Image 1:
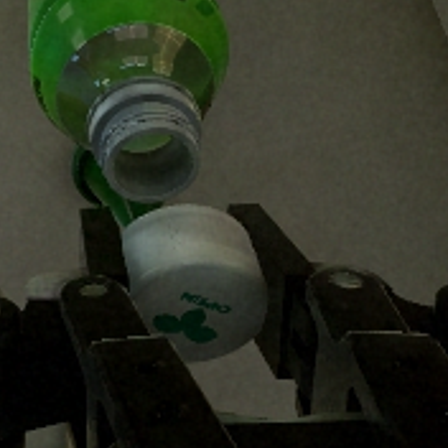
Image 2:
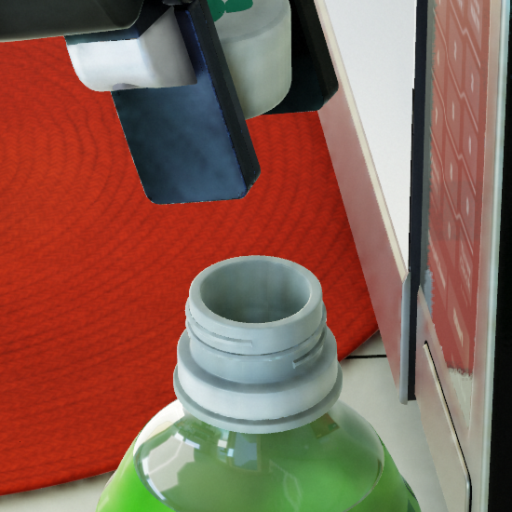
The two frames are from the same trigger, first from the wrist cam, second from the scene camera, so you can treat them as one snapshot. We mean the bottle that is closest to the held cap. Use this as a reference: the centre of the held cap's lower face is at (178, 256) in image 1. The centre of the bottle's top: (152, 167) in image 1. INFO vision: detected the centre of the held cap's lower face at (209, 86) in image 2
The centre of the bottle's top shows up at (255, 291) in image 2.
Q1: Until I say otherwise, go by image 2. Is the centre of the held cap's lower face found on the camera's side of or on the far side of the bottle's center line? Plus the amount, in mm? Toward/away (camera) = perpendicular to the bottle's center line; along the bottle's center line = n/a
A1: 2.8 mm to the far side
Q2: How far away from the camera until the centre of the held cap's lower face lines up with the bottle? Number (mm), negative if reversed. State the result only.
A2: -2.8
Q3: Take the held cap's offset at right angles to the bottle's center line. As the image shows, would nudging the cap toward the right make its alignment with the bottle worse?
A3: No
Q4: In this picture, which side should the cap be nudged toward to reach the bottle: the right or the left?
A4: It should be nudged toward the right.
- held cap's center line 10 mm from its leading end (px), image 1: (187, 290)
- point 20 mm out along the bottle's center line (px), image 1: (164, 215)
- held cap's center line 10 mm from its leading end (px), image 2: (208, 38)
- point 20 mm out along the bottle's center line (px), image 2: (255, 201)
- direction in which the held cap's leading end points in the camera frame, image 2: [0.04, 0.84, 0.55]
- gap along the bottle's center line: 43.2 mm
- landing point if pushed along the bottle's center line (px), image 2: (212, 283)
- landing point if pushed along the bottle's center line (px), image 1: (151, 140)
